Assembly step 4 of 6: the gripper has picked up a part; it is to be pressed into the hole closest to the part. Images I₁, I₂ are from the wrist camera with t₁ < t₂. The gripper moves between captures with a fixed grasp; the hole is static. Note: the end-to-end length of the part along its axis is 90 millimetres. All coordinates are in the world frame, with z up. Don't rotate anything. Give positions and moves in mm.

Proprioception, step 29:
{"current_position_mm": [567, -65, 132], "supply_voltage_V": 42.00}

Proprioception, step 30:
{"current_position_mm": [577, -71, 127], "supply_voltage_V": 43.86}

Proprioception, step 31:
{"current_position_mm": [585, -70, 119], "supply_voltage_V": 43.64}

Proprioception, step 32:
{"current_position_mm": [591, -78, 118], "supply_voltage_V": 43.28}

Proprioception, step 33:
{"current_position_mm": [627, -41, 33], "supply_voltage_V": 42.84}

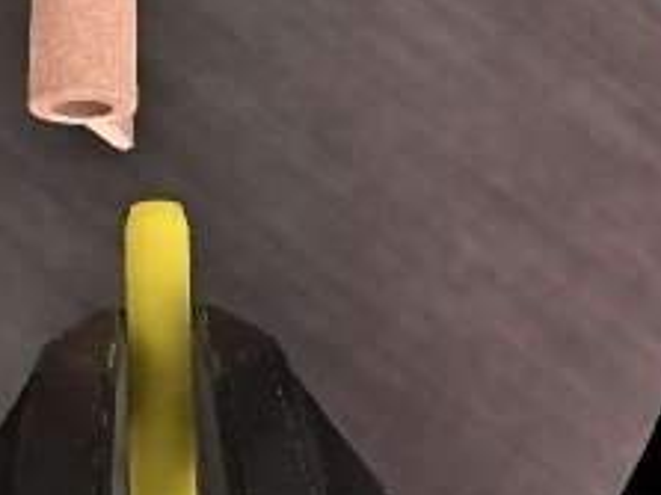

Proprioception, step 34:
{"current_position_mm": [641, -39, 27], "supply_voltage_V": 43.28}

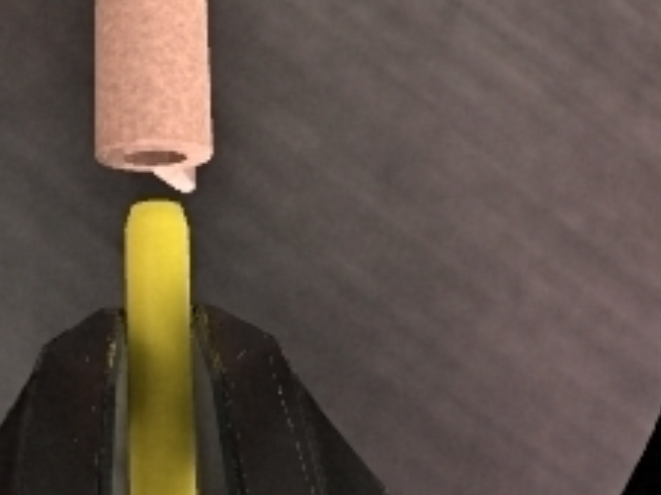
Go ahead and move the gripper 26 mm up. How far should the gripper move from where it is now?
[0, 0, 26]
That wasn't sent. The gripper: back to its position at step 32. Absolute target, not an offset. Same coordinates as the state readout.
[591, -78, 118]
